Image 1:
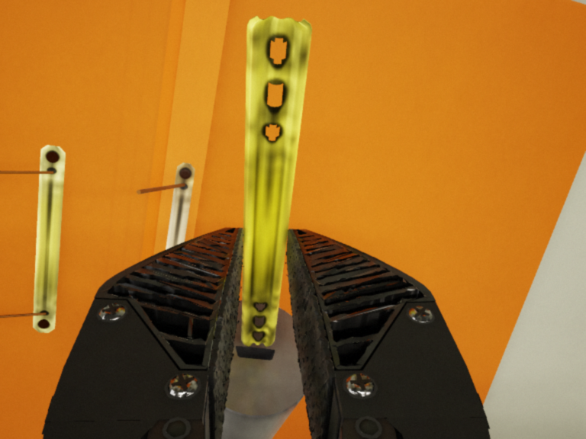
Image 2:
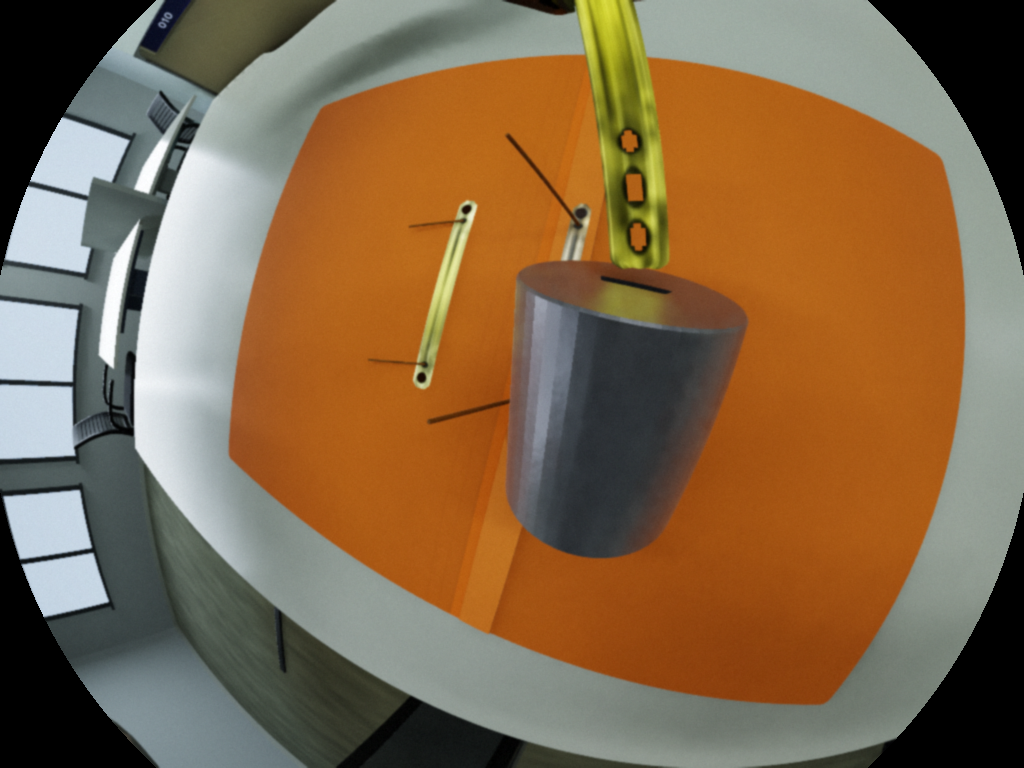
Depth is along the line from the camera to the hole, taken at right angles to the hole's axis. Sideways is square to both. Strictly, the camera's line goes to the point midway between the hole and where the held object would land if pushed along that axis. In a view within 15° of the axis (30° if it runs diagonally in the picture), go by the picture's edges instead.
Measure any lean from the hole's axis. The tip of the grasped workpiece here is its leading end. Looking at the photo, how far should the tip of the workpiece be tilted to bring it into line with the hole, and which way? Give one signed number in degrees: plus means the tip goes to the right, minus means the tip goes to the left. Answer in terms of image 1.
-10°
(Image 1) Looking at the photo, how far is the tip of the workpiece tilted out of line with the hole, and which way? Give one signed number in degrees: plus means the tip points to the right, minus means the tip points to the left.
10°
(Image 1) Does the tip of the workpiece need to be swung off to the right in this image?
No.
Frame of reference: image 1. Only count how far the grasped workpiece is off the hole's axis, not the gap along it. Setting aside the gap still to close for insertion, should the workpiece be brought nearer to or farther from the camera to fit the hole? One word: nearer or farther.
nearer
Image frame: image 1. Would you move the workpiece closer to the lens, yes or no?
Yes
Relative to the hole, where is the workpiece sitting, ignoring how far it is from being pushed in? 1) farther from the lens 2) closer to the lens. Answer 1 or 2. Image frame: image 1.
1
